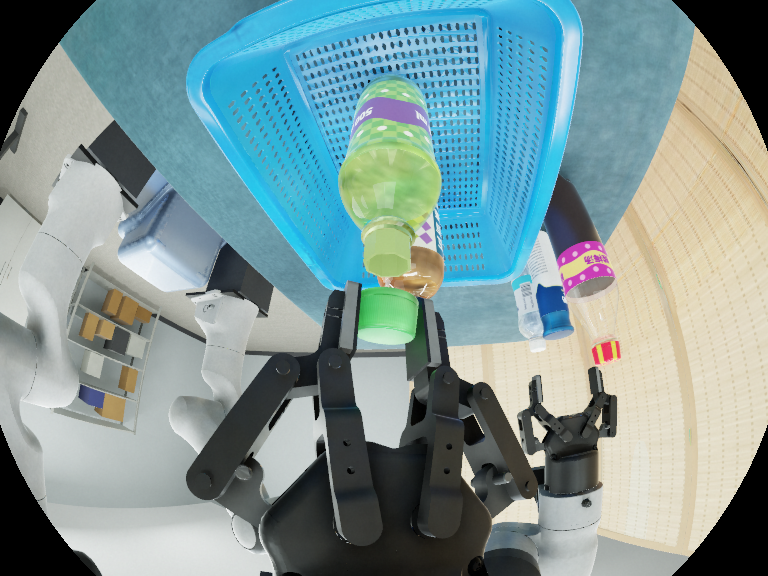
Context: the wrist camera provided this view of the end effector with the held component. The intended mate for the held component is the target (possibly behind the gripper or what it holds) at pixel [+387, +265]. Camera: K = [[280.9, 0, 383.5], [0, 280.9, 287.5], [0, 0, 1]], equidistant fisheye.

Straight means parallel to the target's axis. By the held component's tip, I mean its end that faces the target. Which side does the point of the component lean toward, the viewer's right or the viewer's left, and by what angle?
The viewer's right, 3.5°
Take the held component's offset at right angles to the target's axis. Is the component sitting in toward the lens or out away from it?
out
